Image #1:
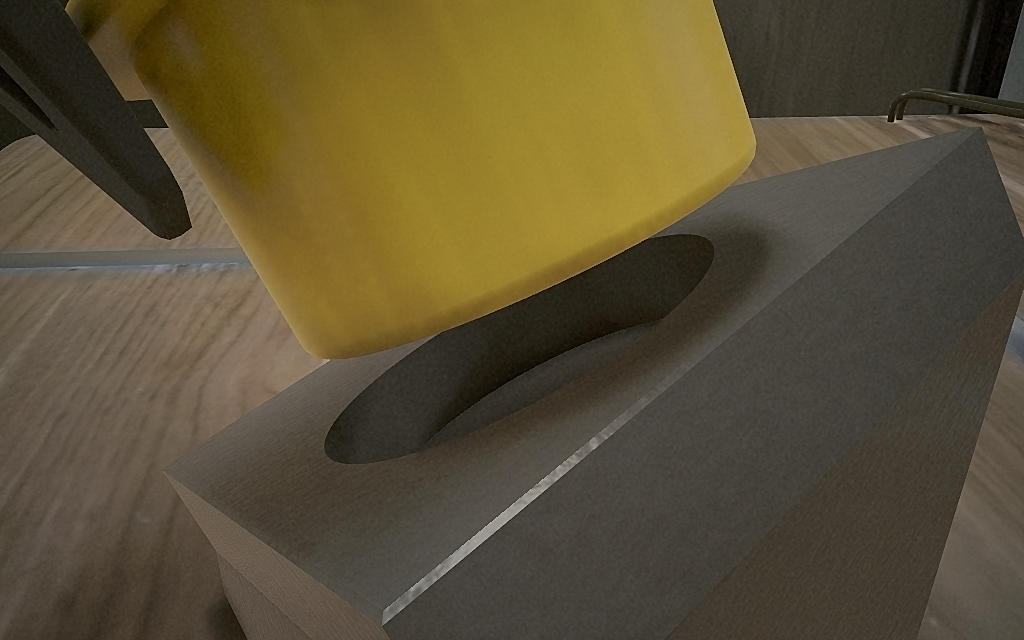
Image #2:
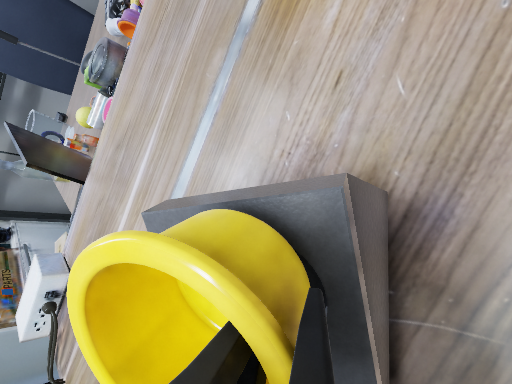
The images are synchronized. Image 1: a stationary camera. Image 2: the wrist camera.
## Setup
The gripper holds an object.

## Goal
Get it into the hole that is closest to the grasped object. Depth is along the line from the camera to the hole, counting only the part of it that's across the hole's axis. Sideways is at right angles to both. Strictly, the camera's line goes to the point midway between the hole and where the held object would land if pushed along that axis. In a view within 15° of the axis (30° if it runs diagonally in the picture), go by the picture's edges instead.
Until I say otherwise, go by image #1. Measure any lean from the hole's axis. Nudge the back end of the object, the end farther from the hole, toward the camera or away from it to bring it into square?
Toward the camera

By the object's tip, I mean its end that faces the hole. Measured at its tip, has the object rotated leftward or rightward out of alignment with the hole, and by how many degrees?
Leftward, 3°

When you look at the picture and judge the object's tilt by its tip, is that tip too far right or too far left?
The tip is too far left.

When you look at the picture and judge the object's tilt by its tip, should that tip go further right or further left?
The tip should go further right.

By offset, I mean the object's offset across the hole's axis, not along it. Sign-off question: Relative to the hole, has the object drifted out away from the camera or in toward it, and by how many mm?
In toward the camera, 17.1 mm

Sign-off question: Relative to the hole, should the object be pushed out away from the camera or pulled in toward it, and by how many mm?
Out away from the camera, 17.1 mm

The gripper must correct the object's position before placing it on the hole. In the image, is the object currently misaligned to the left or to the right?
To the right

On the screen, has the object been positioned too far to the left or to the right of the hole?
It has been positioned too far to the right.

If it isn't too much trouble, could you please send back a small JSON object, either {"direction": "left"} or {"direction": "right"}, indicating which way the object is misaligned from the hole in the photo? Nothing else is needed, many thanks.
{"direction": "right"}
